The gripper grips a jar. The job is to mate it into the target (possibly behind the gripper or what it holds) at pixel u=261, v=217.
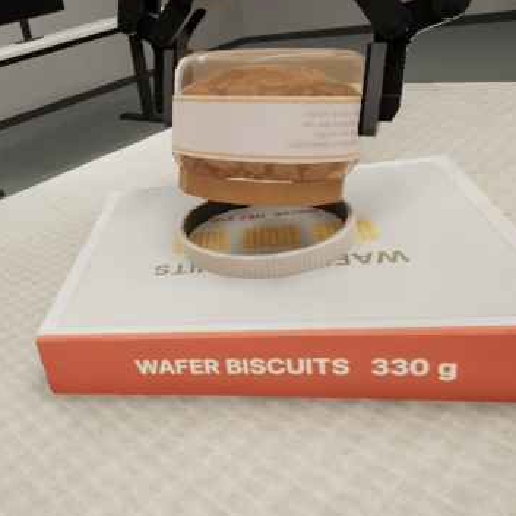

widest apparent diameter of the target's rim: 165 px
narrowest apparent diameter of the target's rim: 67 px

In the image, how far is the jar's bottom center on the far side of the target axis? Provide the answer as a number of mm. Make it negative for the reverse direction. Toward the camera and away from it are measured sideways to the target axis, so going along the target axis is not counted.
0.9
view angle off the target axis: 65°
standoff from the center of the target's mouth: 14.0 mm
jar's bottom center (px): [257, 190]

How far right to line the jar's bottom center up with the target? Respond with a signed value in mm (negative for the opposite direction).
0.5

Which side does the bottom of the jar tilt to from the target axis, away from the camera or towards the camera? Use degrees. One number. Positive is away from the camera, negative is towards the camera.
-12
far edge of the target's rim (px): [258, 187]
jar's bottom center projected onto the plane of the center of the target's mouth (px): [260, 216]

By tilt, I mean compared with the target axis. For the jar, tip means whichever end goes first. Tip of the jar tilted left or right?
Left
